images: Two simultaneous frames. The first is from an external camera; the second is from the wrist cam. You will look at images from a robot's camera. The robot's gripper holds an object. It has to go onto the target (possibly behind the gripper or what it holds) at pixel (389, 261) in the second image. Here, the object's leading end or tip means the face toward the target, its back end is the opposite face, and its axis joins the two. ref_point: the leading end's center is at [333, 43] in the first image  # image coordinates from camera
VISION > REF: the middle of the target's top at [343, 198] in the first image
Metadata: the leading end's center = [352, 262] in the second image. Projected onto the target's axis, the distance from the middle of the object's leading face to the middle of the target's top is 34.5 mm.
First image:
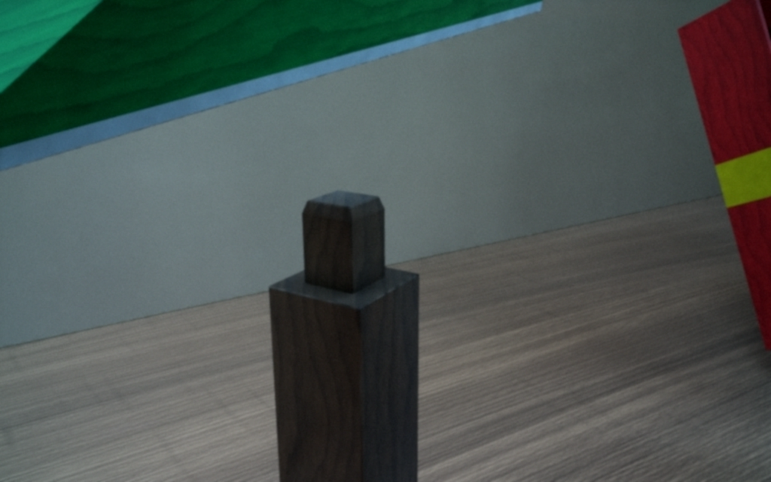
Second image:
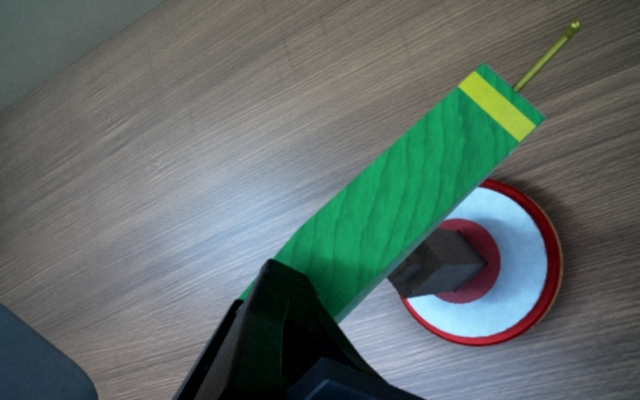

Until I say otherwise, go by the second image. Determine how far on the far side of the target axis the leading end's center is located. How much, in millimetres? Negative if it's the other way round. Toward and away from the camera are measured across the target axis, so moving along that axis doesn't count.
1.7
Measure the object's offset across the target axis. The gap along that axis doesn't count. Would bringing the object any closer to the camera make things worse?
No
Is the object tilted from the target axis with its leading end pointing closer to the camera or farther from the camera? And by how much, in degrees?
4 degrees farther
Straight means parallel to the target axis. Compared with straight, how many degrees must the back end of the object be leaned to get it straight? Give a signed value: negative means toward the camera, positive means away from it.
+4°
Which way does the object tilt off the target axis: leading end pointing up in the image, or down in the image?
Up
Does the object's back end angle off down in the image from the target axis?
Yes
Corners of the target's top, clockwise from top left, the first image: [305, 199], [338, 189], [380, 196], [349, 207]
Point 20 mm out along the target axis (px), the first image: [341, 110]
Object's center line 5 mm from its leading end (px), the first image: [335, 20]
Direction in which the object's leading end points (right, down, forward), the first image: [-0.12, 0.87, 0.47]
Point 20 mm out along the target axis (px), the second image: [371, 261]
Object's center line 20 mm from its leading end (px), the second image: [331, 274]
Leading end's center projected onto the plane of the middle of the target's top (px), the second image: [386, 262]
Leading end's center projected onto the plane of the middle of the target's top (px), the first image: [336, 198]
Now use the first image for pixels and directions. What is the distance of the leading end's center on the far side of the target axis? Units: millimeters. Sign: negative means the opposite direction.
-0.8
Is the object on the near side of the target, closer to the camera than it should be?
Yes
